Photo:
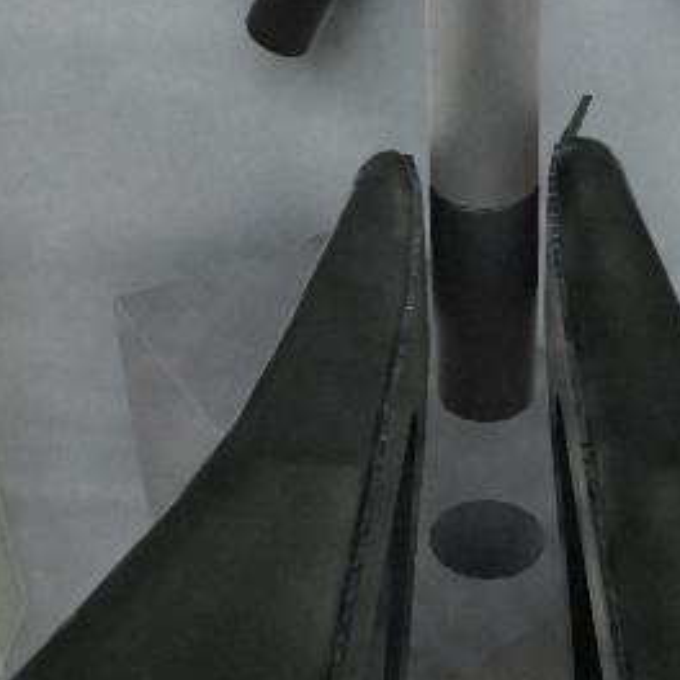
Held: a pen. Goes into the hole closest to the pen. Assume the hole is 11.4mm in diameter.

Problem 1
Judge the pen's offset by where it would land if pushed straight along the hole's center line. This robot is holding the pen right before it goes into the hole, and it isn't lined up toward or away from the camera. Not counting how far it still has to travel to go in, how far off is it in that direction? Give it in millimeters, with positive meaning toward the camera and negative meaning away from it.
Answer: +4.0 mm
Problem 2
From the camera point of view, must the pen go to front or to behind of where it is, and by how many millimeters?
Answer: To behind, 4.0 mm
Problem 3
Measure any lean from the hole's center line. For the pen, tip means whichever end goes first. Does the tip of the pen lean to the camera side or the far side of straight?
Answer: It leans to the far side, by 3°.
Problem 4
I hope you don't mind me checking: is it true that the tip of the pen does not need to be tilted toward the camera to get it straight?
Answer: No
